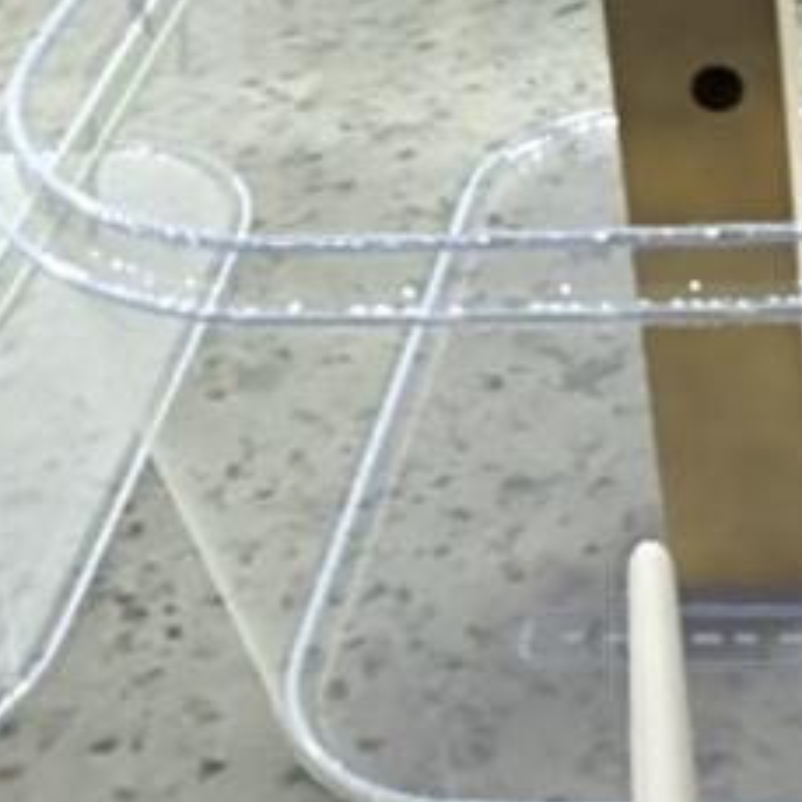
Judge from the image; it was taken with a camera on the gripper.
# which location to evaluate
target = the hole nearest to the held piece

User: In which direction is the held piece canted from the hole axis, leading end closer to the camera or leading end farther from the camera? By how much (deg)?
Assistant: Closer, 4 deg

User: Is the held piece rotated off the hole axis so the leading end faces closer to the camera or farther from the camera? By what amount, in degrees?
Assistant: Closer, 4 deg

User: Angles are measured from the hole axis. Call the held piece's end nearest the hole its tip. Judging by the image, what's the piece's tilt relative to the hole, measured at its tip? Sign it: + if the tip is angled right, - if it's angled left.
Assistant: -8°

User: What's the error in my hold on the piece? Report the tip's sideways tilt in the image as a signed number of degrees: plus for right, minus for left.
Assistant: -8°

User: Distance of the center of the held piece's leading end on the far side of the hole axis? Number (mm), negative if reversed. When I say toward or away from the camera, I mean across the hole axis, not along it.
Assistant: -0.8

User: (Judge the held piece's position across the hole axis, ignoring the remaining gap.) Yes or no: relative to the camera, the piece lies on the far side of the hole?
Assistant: No

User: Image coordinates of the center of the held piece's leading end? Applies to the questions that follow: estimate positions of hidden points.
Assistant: [650, 550]

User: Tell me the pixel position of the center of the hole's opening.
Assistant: [717, 88]

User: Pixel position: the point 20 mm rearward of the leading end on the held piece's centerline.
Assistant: [661, 742]

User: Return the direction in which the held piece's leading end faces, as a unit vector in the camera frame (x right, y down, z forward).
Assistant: [-0.02, -0.57, 0.82]

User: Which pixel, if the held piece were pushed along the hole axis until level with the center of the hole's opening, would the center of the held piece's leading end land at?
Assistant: [716, 81]
